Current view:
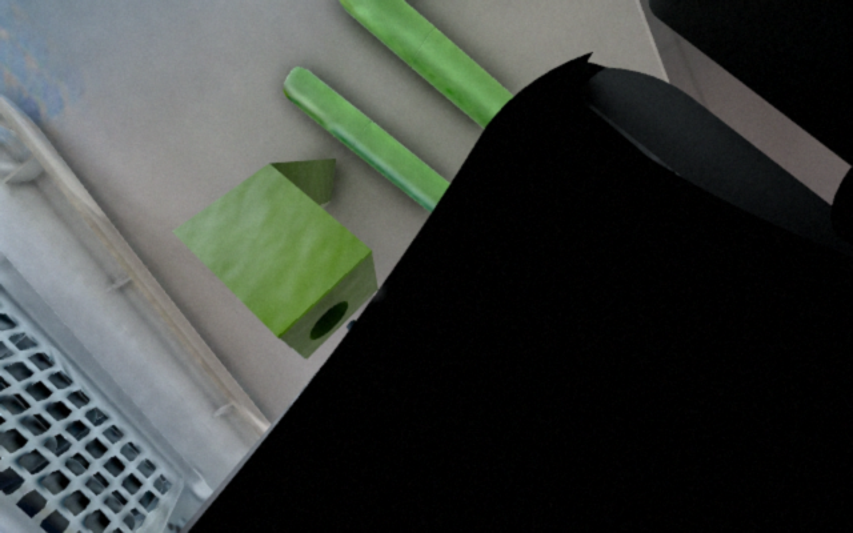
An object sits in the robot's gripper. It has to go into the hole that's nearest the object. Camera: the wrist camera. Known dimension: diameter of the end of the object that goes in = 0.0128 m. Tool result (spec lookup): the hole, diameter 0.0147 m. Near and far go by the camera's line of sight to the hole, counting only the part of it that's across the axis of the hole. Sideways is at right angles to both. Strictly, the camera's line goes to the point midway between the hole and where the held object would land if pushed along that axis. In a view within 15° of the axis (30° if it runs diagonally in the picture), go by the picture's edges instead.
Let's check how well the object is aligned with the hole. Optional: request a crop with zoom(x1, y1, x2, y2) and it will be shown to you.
zoom(280, 240, 420, 380)
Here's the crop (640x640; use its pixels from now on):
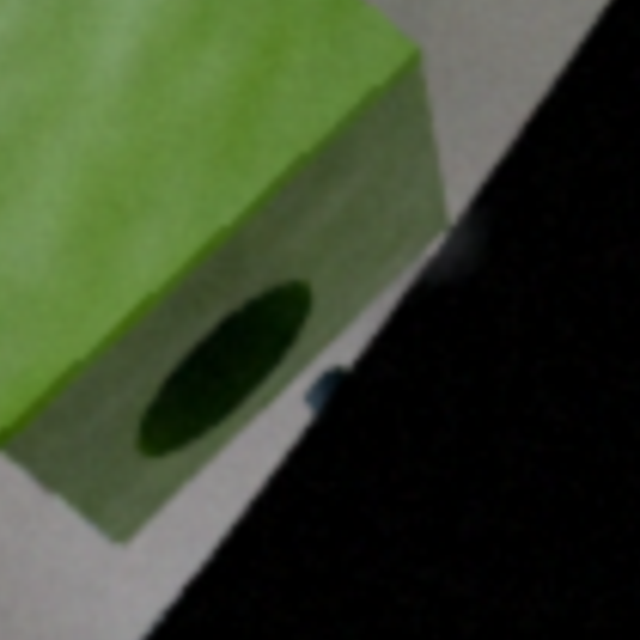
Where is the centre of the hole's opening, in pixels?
(228, 369)
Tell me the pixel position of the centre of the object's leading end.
(322, 383)
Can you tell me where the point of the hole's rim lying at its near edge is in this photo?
(197, 342)
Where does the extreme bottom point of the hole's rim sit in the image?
(142, 456)
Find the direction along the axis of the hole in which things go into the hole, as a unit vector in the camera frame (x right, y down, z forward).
[-0.75, -0.62, 0.23]
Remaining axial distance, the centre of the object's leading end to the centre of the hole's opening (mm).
3.0 mm
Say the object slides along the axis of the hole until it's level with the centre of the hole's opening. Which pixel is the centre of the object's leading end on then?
(291, 355)
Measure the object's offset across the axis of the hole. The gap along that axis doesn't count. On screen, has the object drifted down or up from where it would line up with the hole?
Up
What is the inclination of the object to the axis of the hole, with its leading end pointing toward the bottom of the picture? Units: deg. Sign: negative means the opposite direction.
1.0
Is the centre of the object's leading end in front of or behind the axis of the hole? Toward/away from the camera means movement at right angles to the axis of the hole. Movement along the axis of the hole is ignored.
Behind
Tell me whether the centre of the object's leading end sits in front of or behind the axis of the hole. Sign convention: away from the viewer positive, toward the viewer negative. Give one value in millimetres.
7.5
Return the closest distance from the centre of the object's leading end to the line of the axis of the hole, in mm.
8.3
